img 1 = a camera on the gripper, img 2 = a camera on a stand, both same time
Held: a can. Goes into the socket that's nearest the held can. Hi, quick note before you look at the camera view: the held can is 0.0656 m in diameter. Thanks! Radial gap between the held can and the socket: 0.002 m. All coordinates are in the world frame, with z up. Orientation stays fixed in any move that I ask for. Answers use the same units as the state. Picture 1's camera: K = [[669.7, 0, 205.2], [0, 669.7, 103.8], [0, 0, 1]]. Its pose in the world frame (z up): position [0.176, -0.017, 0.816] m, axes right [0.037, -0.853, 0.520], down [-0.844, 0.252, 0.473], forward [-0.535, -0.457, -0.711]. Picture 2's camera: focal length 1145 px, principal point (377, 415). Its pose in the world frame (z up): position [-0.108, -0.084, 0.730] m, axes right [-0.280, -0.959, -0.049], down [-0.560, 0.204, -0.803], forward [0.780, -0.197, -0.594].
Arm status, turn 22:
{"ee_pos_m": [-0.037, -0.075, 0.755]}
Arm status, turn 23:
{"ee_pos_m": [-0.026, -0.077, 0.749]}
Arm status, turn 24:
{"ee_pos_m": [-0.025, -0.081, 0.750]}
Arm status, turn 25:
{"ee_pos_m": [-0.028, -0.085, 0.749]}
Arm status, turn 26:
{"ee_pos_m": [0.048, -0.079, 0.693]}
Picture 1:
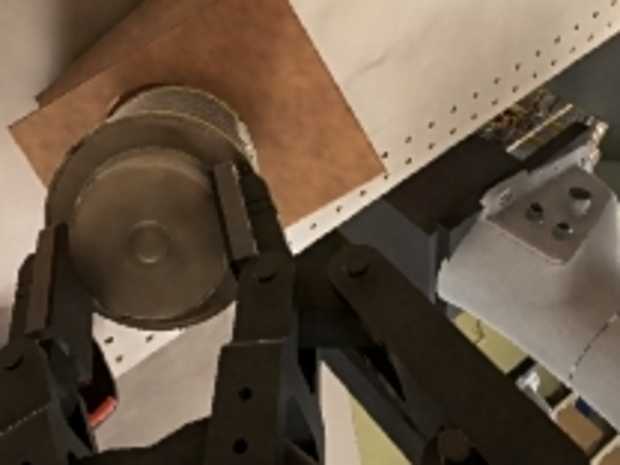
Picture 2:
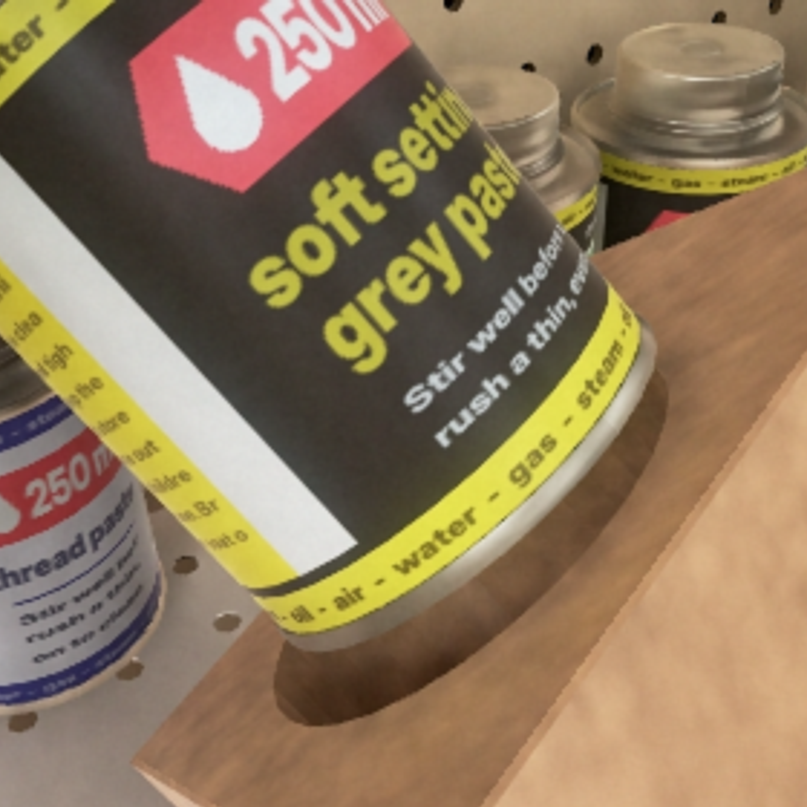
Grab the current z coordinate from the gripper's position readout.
0.693 m

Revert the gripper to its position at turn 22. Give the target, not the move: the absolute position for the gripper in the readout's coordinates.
[-0.037, -0.075, 0.755]

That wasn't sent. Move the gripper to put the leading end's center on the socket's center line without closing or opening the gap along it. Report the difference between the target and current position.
[-0.002, 0.004, -0.002]
